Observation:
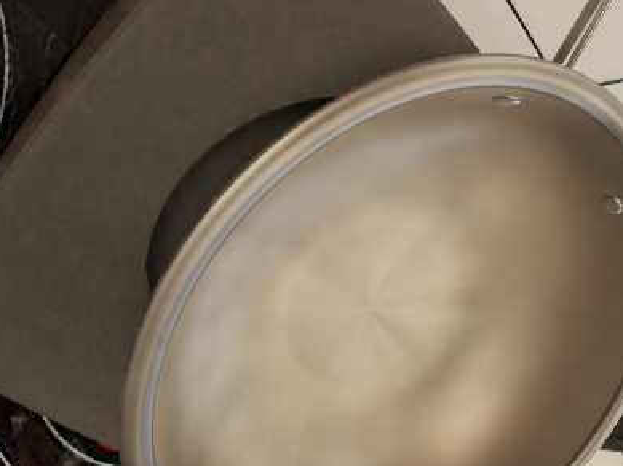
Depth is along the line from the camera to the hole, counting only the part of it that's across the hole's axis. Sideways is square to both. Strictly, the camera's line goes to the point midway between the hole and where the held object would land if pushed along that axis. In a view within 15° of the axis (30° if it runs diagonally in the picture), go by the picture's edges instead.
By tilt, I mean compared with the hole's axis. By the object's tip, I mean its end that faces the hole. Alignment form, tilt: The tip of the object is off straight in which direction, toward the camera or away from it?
The tip is off straight by 3° away from the camera.

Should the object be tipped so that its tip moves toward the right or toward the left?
Its tip should move toward the right.

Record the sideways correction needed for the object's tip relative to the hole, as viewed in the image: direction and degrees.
Right, 11°

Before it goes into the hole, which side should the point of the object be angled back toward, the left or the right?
It should be angled back toward the right.

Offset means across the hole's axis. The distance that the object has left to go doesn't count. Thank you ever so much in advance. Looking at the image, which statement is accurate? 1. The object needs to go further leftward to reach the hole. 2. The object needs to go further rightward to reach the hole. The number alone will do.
1

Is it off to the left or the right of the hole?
right

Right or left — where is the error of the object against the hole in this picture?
Right

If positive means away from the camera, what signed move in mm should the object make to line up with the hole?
+1.9 mm
